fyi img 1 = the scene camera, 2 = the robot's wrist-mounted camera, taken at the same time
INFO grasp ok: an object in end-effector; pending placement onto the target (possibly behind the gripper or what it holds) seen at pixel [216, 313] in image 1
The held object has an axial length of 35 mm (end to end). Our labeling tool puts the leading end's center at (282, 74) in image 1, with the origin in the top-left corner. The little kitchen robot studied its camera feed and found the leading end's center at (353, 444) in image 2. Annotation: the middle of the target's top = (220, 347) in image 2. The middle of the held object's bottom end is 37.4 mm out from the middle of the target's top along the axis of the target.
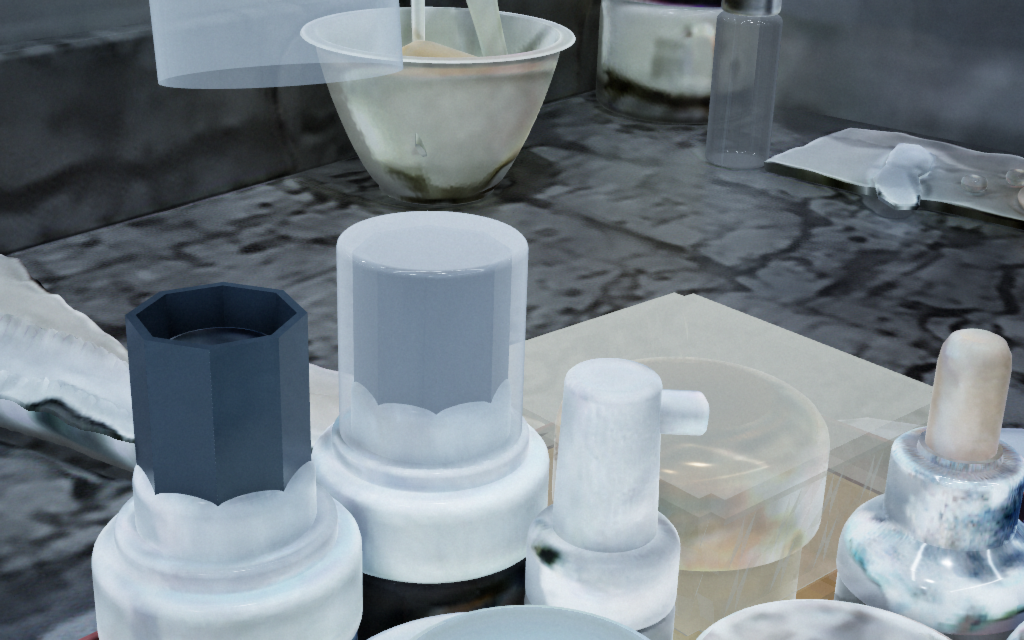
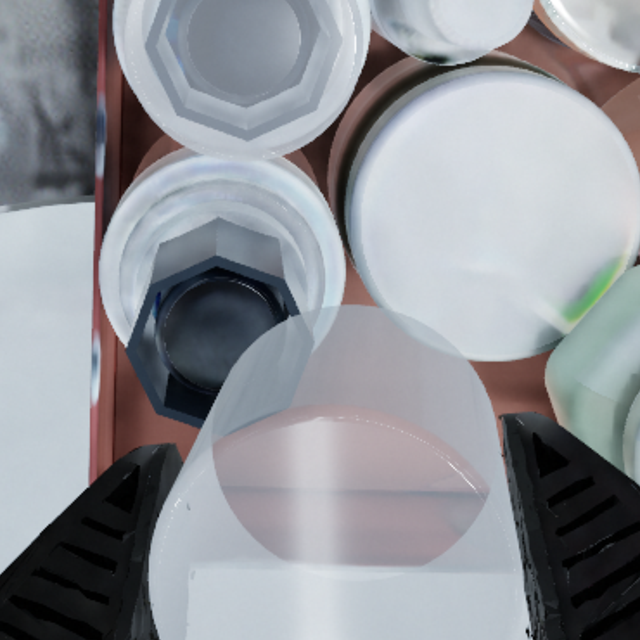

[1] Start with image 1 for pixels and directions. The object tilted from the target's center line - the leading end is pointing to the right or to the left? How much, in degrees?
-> 3° right

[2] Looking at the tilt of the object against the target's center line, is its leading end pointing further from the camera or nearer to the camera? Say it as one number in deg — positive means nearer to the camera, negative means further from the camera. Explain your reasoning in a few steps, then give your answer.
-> If it were straight, the object would be seen about 77° from end-on
It's seen about 85° from end-on
Its back end leans 85 - 77 = 8° further from the camera, so its leading end points nearer to the camera
Final answer: 8

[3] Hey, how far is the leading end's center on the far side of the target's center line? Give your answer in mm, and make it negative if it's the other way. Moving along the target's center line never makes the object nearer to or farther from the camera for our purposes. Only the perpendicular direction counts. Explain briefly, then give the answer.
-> Image 1: leading end at (282, 74), target at (216, 313)
Image 2: leading end at (353, 444), target at (220, 347)
Let g be the gap along the axis, d the offset away from image 1's camera, and s the offset to the right in image 1
s ≈ 10.1 mm
In image 1 it looks 30.5 mm out along the axis: 0.93 g + 0.38 d - 0.01 s = 30.5
In image 2 it looks 14.8 mm across the axis (right is positive): -0.8 d + 0.6 s = 14.8
Solving: g = 37.4 mm, d = -10.9 mm
Final answer: -10.9
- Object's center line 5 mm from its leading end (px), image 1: (278, 35)
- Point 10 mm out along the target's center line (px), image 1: (213, 248)
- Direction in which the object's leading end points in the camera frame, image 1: [0.05, 0.96, 0.26]
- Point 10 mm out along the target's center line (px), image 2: (219, 371)
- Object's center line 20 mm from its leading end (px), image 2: (343, 517)
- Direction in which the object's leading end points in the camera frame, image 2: [0.09, -0.13, 0.99]
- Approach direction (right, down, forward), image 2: [-0.05, -0.18, 0.98]
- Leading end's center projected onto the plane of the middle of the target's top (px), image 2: (328, 339)
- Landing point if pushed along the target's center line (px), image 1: (290, 340)

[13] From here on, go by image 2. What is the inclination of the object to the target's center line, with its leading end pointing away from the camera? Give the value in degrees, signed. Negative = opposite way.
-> 3
